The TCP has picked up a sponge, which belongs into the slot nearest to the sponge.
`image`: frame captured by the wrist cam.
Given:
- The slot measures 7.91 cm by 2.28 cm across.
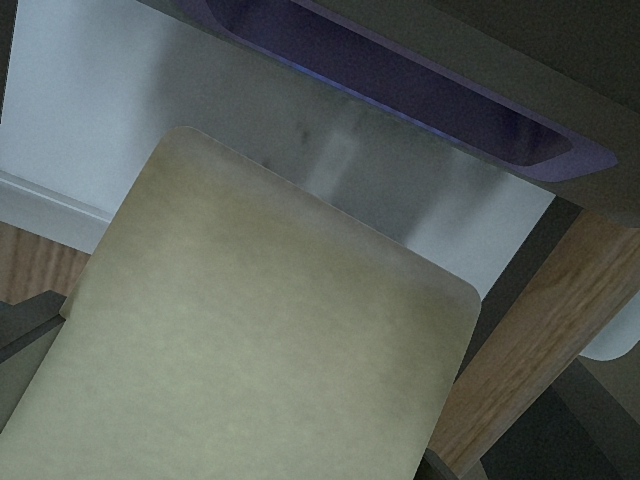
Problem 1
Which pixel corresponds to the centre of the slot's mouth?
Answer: [388, 82]
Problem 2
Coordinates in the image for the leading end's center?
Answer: [344, 218]
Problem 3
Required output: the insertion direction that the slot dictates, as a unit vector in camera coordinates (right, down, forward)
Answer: [0.37, -0.93, 0.00]
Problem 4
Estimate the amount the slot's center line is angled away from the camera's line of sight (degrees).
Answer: 66.4
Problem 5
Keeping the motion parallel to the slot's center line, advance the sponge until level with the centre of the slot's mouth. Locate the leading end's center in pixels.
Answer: [392, 96]
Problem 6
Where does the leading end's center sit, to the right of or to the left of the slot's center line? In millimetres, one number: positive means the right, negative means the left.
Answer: 1.9
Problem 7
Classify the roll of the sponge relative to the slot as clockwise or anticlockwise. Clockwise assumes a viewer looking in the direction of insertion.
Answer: clockwise
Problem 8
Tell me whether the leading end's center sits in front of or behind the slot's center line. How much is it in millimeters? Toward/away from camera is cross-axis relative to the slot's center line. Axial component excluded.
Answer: 5.9 mm behind
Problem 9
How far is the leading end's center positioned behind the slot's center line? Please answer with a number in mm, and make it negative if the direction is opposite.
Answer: 5.9
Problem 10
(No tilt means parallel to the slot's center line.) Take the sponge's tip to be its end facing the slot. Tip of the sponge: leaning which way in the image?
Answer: Right
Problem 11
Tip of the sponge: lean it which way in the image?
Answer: Left
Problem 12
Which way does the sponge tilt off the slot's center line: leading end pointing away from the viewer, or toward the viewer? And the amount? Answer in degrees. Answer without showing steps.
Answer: 9.8° away
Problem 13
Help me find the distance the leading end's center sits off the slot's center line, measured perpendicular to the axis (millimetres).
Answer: 6.2
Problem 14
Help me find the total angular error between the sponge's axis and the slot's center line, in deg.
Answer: 10.5
